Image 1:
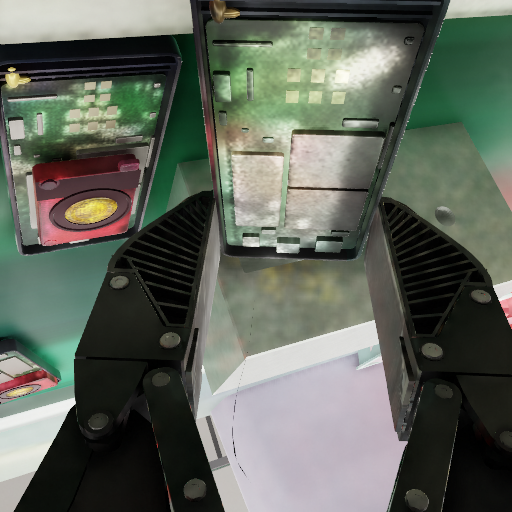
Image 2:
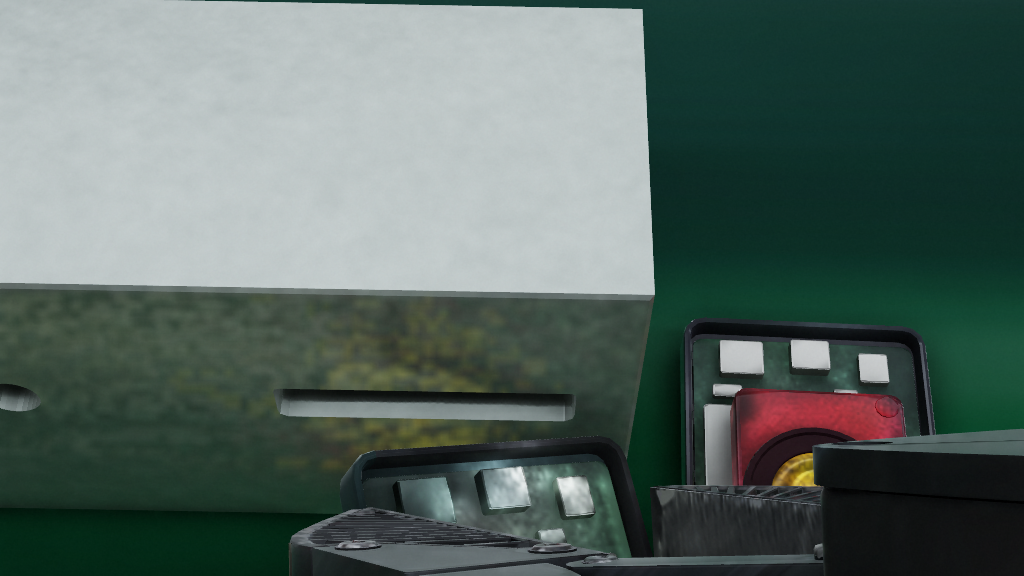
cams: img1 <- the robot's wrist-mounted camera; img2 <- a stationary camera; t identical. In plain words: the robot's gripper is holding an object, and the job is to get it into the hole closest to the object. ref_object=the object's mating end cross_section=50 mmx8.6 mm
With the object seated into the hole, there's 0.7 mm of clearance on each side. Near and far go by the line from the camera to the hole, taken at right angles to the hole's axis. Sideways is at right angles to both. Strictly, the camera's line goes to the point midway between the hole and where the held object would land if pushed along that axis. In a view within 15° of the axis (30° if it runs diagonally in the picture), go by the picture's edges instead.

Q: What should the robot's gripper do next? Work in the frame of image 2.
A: Swing the object's tail end 14° left and 6° towards the camera, pivoting on its leading end. Roll it 22° counterclockwise, as seen from its tail end. Shift the object 9.6 mm left and 4.0 mm away from the camera. Then push it straight in.
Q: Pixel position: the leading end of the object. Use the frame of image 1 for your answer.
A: [289, 249]
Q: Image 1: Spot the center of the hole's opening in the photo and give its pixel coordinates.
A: [300, 248]
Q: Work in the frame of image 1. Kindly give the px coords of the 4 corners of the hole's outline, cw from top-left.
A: [235, 249], [352, 225], [361, 246], [244, 273]
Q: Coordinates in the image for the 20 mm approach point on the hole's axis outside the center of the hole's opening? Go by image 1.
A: [319, 223]
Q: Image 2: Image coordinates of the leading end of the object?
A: [481, 450]
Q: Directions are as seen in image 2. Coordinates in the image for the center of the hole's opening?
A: [425, 405]
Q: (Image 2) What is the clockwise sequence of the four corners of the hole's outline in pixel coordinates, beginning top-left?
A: [272, 388], [576, 394], [573, 421], [279, 416]
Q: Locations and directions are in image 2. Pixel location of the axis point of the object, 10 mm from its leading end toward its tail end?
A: [494, 507]
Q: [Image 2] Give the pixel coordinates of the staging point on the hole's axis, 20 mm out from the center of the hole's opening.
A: [419, 512]
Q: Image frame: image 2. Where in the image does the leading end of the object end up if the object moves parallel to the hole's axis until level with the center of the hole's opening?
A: [482, 396]
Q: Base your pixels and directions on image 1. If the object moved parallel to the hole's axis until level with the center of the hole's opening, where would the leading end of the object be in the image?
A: [281, 261]
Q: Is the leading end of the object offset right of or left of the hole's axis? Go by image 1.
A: Left
